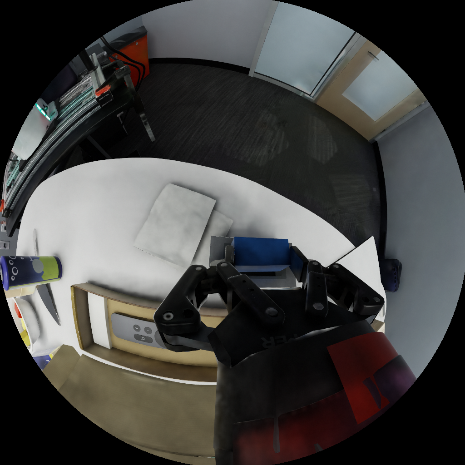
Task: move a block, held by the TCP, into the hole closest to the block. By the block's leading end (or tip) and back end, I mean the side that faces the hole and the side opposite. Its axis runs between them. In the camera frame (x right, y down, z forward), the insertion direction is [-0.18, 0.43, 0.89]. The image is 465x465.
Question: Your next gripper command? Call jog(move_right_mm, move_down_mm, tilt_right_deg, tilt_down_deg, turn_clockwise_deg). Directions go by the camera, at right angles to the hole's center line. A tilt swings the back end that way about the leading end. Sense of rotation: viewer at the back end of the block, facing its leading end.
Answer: jog(1.7, 1.6, 0, 0, 3)
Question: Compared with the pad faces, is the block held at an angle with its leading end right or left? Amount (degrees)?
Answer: 9° left
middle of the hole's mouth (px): (256, 261)
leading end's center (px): (255, 259)
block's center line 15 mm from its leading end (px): (259, 255)
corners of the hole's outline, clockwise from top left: (229, 246), (279, 249), (281, 276), (228, 274)
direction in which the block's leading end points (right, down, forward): [-0.18, 0.43, 0.88]
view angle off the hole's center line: 24°
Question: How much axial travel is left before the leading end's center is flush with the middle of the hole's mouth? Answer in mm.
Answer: Unclear at this size: roughly 0 to 6 mm. A closer look would settle it.
